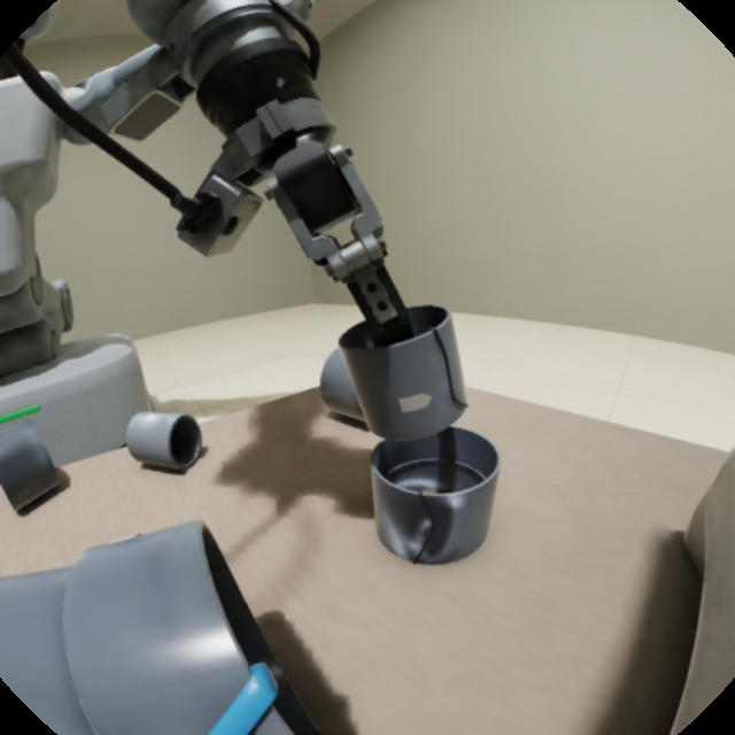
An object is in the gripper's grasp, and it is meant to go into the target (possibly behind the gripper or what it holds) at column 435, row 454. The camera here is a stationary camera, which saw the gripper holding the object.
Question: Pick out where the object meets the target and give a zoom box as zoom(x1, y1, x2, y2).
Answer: zoom(300, 310, 580, 590)
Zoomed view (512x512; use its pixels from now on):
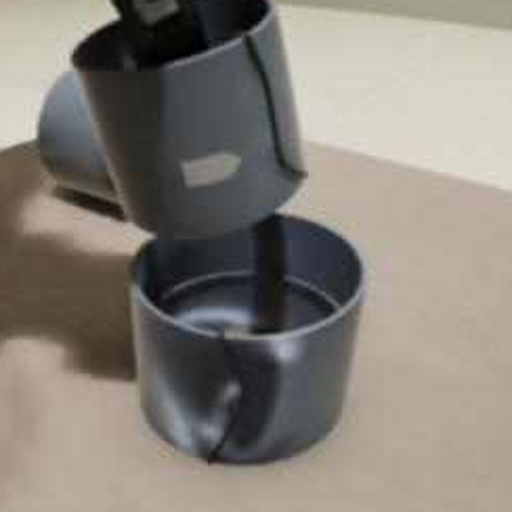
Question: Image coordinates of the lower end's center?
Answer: (215, 181)
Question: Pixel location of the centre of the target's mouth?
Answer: (248, 264)
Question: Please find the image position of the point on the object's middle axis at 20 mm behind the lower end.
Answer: (202, 134)
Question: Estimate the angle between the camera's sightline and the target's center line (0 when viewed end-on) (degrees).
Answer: 58
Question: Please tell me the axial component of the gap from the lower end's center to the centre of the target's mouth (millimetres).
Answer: 30.4
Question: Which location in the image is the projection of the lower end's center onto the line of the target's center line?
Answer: (250, 191)
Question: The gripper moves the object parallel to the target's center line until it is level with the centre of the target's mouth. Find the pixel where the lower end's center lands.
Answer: (215, 251)
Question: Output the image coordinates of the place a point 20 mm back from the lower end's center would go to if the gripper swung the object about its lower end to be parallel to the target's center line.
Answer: (214, 130)
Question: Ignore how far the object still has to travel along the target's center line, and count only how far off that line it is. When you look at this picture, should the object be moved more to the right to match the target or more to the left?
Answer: right
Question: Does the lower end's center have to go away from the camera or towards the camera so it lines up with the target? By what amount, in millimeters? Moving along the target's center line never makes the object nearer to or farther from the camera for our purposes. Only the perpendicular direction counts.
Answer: 8.9 mm towards
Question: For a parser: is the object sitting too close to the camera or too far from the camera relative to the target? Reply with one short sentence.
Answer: It is too far from the camera.
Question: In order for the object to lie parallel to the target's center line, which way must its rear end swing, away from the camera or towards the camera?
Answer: away
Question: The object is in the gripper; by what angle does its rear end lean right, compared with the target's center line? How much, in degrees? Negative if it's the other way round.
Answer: -12
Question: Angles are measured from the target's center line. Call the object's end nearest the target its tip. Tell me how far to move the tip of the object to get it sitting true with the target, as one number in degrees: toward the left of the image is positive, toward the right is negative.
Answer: 12°
